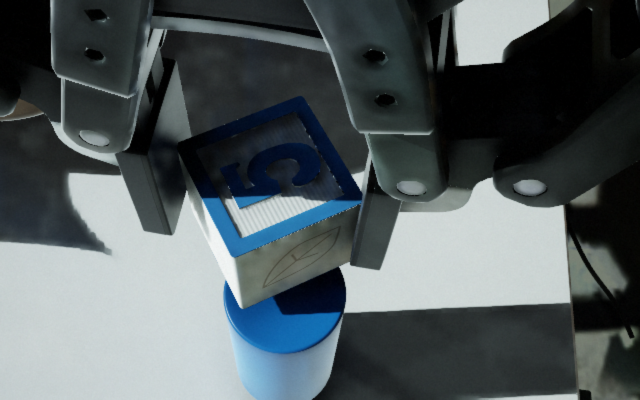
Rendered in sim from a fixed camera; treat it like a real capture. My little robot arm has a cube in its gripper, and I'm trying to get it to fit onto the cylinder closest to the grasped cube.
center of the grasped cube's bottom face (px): (272, 233)
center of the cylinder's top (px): (285, 292)
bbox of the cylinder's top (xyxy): [222, 235, 347, 353]
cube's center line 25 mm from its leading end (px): (270, 182)
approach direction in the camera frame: [-0.05, 0.46, 0.89]
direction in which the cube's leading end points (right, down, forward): [-0.04, 0.47, 0.88]
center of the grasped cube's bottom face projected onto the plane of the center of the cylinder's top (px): (272, 242)

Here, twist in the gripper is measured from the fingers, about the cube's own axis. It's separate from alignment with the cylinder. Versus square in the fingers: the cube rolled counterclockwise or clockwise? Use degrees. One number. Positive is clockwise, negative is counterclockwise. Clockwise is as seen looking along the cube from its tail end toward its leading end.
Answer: -36

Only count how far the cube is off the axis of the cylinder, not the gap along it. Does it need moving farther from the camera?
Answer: No.

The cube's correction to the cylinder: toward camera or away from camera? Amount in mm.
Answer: Toward camera, 12.9 mm.

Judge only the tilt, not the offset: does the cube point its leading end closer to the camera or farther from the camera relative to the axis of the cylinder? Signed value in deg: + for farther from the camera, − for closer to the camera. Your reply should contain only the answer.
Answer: -1

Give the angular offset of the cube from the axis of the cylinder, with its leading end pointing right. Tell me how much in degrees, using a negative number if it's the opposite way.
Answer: 1
